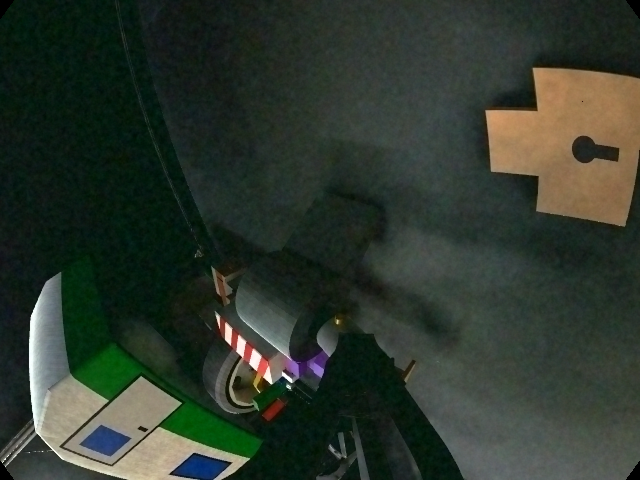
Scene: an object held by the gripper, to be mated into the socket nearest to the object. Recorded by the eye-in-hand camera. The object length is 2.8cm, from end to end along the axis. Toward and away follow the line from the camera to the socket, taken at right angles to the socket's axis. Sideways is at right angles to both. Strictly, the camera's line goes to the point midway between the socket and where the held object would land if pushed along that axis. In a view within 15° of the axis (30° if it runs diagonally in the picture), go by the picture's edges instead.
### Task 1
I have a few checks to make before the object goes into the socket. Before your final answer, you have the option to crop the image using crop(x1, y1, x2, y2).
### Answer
crop(280, 280, 380, 380)
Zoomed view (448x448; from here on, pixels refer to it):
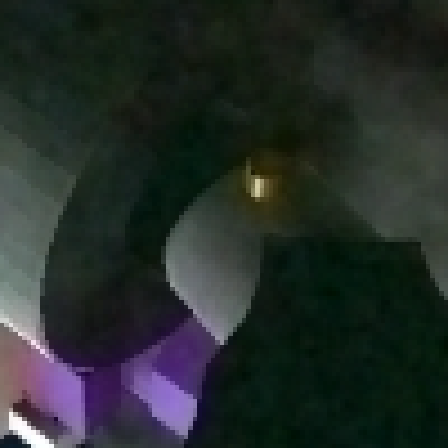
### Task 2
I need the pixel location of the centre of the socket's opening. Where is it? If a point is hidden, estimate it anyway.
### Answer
(191, 194)
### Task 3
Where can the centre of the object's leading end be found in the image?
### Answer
(234, 217)
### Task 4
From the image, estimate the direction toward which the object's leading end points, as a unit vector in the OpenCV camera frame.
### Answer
[-0.56, -0.46, 0.69]
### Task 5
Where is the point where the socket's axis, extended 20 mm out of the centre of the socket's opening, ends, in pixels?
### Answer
(343, 285)
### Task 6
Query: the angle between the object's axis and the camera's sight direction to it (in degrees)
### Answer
62
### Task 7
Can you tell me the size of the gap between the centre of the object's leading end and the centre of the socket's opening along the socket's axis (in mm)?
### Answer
5.7
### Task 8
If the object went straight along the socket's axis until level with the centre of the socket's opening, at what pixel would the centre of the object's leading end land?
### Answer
(192, 192)
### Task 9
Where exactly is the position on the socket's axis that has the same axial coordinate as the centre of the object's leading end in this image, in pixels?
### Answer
(232, 220)
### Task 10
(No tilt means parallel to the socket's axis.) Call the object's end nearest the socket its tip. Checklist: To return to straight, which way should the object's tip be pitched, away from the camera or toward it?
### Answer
The tip should be pitched 6° toward the camera.
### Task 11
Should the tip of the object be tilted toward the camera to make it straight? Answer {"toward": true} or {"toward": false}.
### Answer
{"toward": true}
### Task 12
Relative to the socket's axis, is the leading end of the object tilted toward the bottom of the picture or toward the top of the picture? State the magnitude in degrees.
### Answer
15° up
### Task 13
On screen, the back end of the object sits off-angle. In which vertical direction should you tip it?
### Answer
Up
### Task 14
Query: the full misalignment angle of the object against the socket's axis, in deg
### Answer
16
